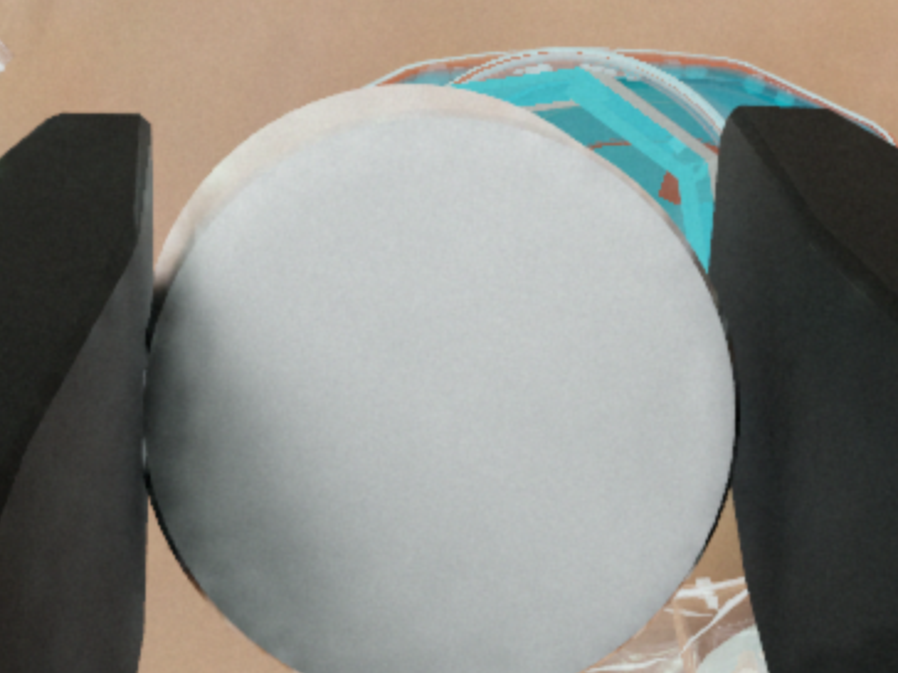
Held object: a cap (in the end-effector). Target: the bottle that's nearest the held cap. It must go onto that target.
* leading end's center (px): [409, 351]
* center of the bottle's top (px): [531, 263]
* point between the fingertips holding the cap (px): [415, 249]
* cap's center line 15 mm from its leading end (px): [432, 400]
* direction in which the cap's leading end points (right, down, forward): [0.02, -0.01, 1.00]
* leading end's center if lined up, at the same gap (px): [516, 269]
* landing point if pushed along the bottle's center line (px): [428, 340]
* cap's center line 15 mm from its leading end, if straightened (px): [346, 384]
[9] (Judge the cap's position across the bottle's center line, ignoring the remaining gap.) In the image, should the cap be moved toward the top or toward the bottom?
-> Top
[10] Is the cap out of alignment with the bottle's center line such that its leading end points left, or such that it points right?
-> left
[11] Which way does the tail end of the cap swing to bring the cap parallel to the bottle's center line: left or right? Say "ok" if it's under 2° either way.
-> left
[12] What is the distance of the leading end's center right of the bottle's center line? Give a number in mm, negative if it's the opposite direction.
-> -4.6
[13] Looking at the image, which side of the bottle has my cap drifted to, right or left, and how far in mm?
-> Left, 4.6 mm
